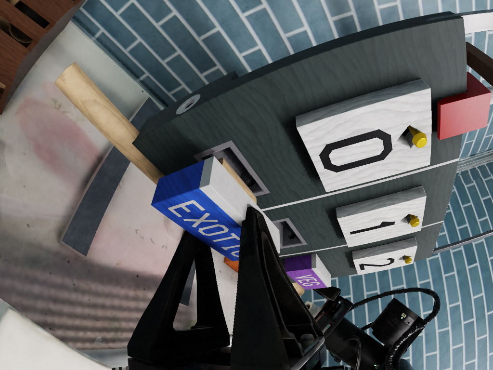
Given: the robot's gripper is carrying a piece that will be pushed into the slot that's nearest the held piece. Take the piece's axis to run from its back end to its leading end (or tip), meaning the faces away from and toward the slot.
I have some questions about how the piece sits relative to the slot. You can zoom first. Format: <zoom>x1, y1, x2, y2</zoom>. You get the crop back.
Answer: <zoom>140, 90, 300, 250</zoom>
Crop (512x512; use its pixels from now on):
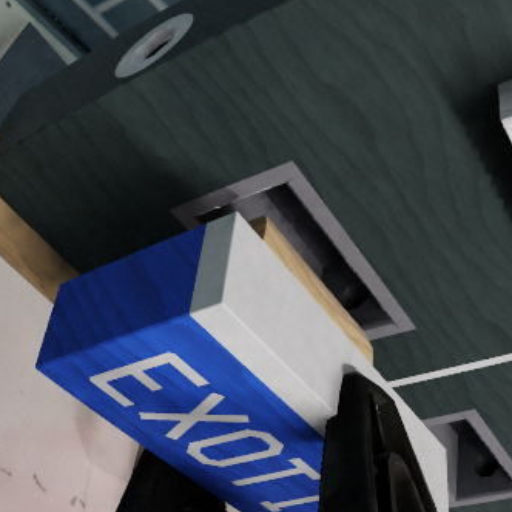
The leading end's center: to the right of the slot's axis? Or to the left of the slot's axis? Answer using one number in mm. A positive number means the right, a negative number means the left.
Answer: -2
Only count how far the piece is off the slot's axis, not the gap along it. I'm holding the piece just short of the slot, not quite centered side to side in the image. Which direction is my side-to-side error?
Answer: Leftward.
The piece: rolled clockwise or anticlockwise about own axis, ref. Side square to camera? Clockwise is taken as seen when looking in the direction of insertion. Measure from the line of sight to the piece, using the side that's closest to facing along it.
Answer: anticlockwise
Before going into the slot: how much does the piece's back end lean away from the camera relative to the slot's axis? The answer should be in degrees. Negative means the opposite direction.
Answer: 0
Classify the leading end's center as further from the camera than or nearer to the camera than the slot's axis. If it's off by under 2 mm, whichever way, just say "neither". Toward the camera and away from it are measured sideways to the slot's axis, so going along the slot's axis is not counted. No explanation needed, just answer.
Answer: nearer
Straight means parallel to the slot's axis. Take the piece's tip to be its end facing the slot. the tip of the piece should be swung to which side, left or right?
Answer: right
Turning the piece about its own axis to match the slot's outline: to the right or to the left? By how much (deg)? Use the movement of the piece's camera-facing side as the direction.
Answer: 1° left
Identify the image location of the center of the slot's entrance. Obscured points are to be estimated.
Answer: (299, 271)
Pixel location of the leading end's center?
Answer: (283, 289)
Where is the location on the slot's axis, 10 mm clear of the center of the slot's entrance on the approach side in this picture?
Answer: (291, 310)
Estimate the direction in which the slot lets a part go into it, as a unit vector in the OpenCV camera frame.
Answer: [0.11, -0.76, 0.64]
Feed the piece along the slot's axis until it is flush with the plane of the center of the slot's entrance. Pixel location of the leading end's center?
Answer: (290, 259)
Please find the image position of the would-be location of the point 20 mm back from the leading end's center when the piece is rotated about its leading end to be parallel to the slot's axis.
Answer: (266, 376)
